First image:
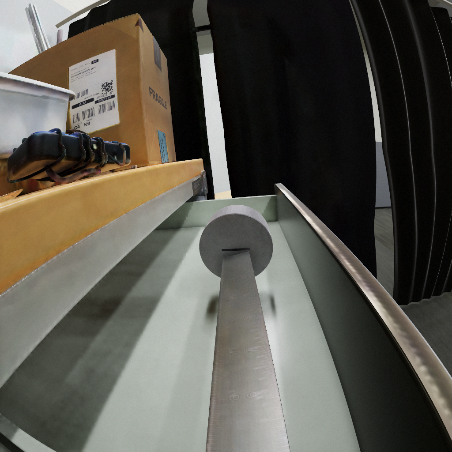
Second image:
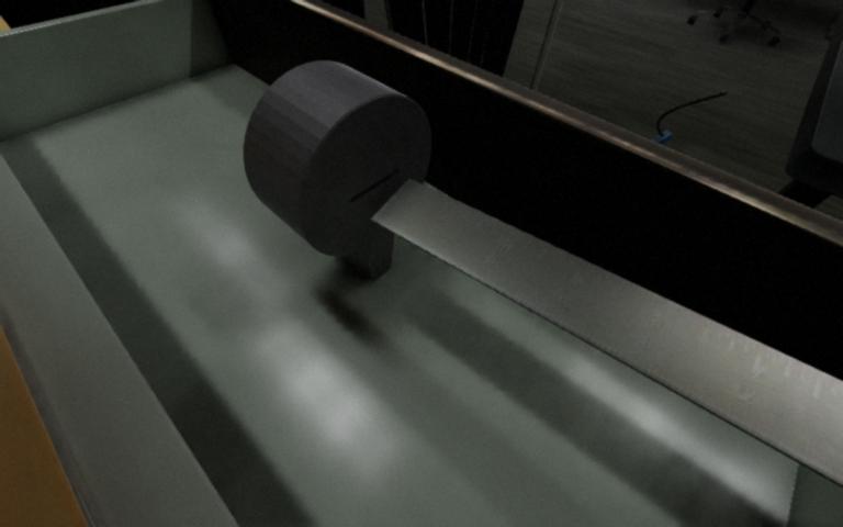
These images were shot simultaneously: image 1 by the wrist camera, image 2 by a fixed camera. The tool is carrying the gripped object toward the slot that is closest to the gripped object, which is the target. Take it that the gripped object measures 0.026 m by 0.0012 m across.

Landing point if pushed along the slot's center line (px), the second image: (376, 188)
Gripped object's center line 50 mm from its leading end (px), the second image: (495, 252)
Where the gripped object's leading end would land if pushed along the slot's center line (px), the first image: (236, 251)
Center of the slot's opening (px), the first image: (235, 249)
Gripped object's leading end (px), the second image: (390, 198)
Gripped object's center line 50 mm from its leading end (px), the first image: (237, 278)
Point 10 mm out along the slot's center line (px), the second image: (392, 196)
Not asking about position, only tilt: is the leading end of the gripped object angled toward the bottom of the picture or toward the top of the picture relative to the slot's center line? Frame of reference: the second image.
Down
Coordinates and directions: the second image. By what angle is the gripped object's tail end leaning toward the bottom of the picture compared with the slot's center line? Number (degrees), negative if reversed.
-6
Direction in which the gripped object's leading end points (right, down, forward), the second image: [-0.79, -0.46, 0.40]
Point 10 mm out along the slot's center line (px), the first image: (235, 253)
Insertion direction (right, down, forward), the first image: [0.09, -0.31, 0.95]
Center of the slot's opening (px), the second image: (375, 185)
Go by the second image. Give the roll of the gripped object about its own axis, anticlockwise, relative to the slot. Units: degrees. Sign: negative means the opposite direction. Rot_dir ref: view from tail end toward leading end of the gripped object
11
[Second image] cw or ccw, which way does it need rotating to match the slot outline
cw
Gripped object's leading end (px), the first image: (235, 255)
